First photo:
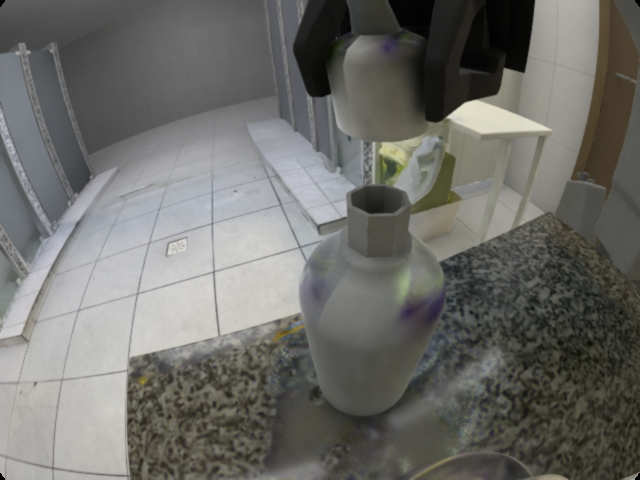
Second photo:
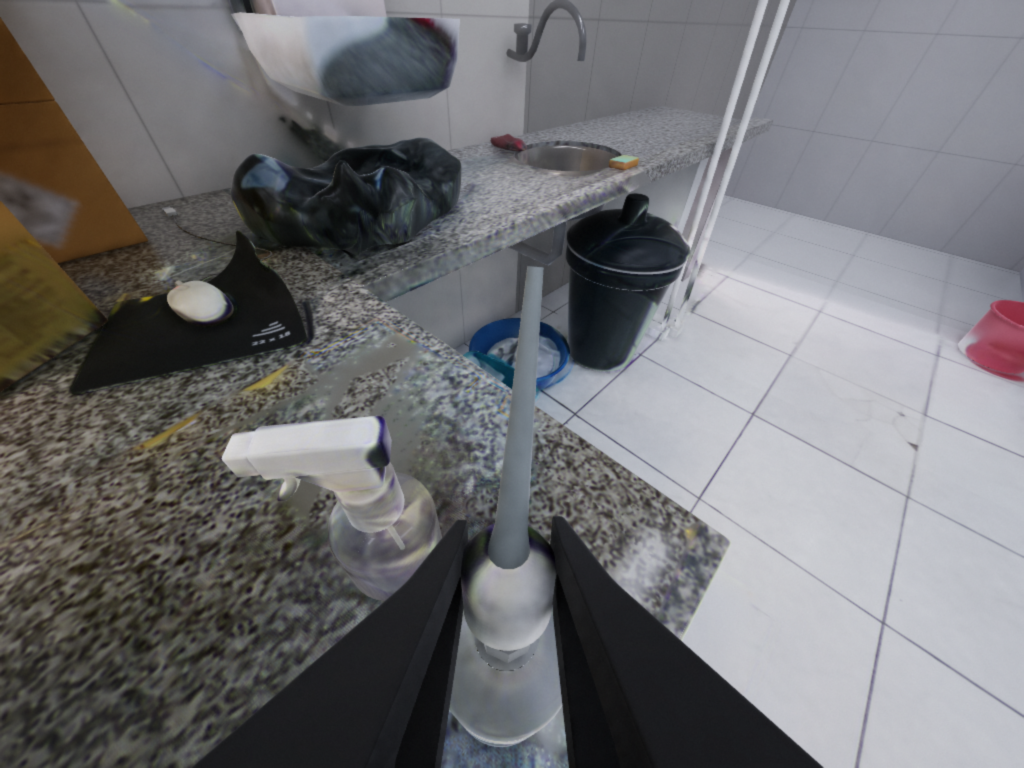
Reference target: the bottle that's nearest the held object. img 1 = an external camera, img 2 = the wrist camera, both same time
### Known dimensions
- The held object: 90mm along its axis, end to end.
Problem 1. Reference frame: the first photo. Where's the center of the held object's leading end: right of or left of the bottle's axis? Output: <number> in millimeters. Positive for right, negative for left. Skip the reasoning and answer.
1
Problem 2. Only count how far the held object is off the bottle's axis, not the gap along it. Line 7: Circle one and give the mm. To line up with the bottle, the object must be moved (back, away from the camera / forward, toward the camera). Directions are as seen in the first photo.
Forward, toward the camera, 1 mm
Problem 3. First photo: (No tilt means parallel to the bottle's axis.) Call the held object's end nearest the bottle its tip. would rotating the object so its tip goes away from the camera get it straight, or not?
no
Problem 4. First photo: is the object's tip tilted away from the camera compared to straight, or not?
yes
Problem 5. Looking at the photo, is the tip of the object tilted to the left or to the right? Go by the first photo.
To the right.
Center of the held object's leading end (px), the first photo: [384, 116]
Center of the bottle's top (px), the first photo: [378, 198]
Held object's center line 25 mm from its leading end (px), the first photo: [376, 22]
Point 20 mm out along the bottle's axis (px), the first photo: [379, 133]
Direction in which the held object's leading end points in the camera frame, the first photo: [0.18, 0.60, 0.78]
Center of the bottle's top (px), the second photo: [508, 617]
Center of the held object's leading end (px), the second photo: [507, 601]
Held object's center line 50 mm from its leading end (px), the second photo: [510, 471]
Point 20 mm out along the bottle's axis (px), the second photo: [509, 599]
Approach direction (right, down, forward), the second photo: [-0.04, 0.71, 0.71]
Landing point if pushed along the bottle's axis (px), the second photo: [505, 623]
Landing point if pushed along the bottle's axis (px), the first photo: [382, 196]
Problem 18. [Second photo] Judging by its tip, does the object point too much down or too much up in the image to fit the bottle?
down
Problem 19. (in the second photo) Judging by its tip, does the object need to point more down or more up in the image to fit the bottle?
up
